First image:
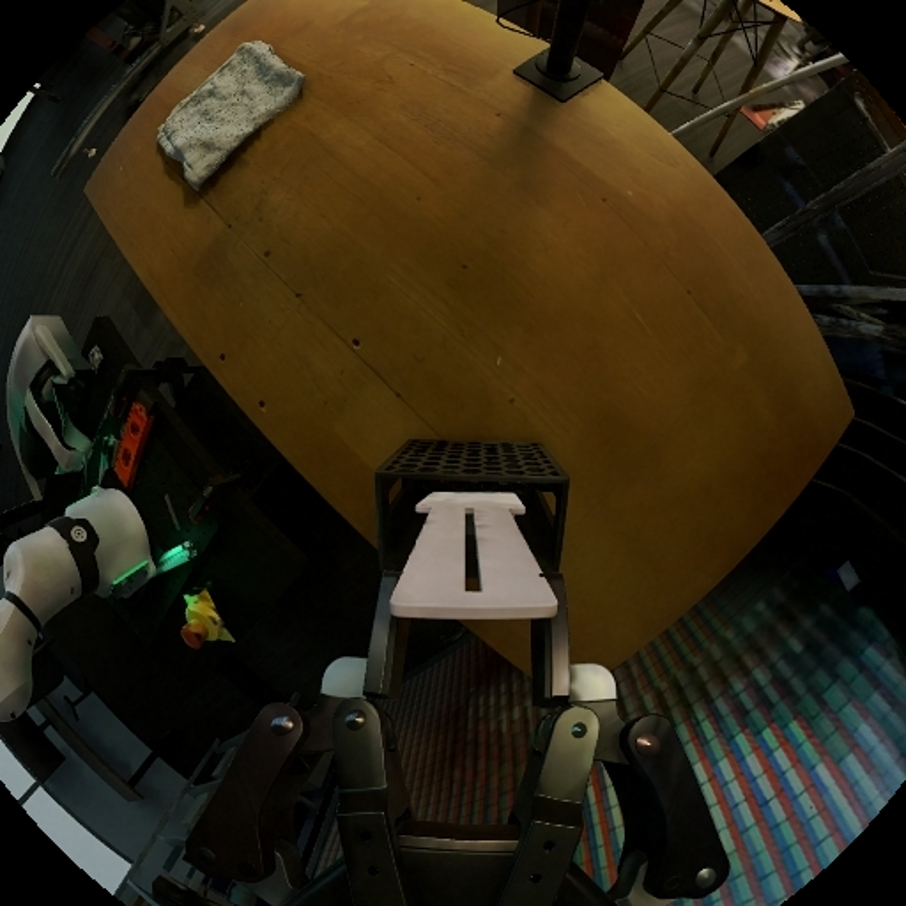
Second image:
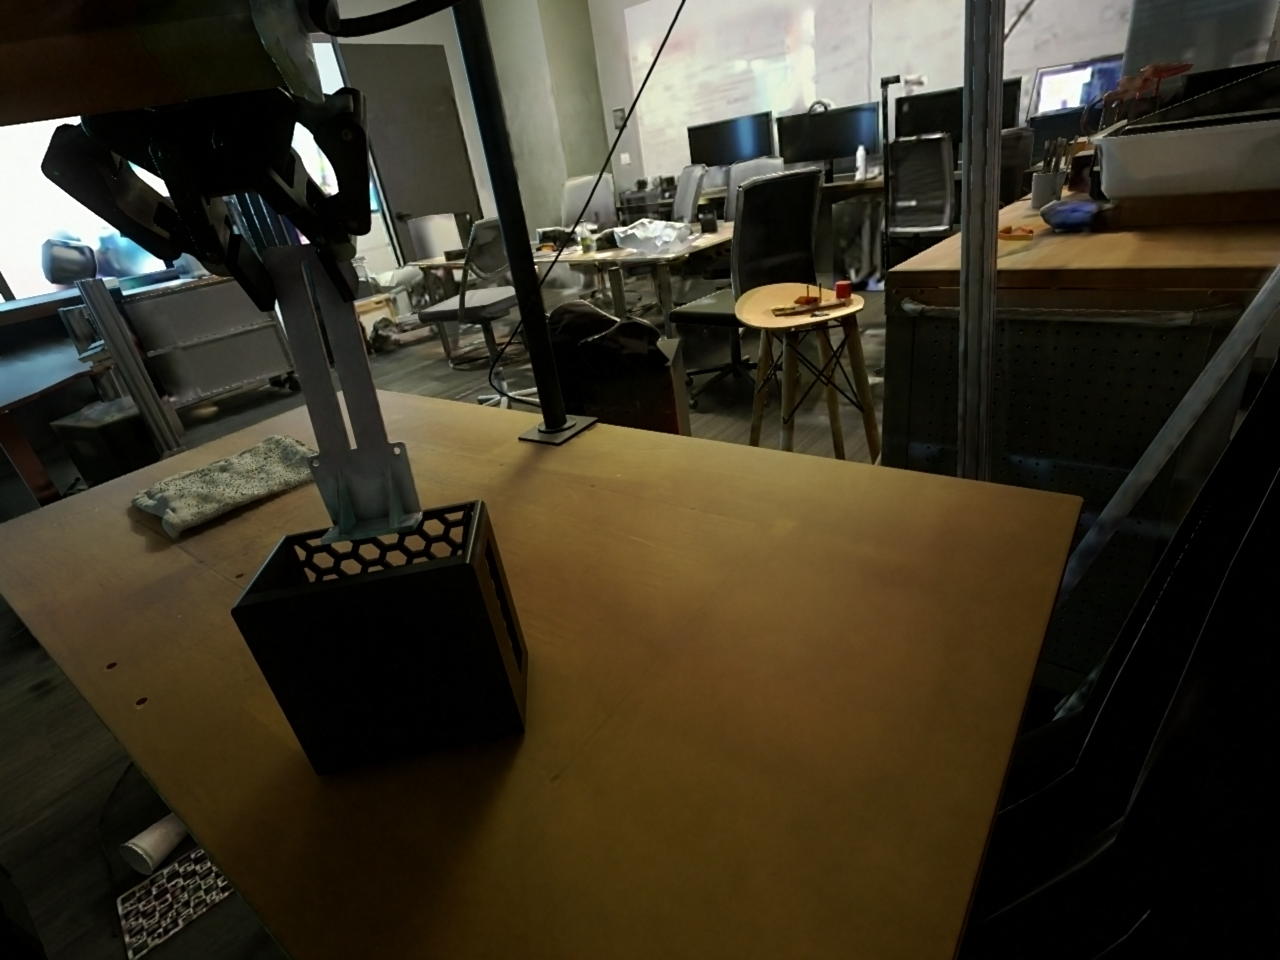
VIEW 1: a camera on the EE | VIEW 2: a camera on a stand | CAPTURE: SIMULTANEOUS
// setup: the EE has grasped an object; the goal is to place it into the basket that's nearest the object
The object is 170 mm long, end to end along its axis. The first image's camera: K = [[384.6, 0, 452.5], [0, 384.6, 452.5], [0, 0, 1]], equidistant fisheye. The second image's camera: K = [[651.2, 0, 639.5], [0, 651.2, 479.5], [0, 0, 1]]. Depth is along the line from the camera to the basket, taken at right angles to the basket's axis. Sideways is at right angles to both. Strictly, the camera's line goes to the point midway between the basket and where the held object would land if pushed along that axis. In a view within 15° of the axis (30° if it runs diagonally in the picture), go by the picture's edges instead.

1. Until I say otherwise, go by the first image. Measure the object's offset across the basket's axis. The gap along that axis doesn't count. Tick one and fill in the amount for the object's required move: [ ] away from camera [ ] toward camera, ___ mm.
Away from camera, 10.6 mm
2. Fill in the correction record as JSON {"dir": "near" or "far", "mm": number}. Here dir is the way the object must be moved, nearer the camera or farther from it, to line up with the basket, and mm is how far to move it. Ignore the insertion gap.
{"dir": "far", "mm": 10.6}
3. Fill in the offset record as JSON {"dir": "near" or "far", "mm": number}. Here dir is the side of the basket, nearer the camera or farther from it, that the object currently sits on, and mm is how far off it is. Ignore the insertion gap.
{"dir": "near", "mm": 10.6}
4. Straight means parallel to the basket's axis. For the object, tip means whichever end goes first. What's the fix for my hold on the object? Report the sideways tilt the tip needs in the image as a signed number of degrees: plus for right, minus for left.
2°
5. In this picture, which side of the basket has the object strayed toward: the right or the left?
It has strayed toward the right.
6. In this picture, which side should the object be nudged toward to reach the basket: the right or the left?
It should be nudged toward the left.
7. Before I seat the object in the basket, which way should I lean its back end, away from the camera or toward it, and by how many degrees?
Away from the camera, by 10 degrees.
